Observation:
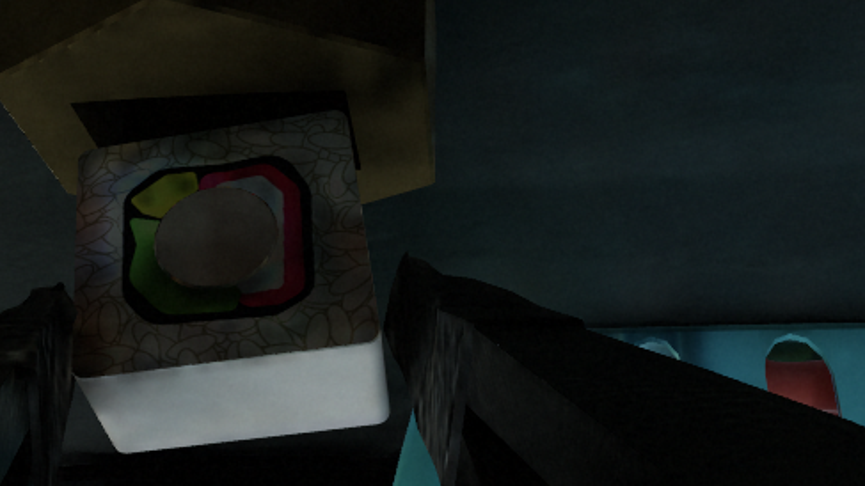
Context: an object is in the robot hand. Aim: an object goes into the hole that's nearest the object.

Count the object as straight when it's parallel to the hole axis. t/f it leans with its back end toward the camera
true
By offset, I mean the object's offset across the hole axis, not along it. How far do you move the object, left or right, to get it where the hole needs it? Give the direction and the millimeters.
1 mm left
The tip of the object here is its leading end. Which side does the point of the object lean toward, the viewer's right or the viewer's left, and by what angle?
The viewer's left, 7°
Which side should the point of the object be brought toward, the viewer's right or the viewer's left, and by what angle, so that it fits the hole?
The viewer's right, 7°
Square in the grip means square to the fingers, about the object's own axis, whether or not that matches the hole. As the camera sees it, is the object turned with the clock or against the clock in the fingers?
against
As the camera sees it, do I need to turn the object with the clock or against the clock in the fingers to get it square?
with
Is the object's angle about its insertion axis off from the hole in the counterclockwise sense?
No.
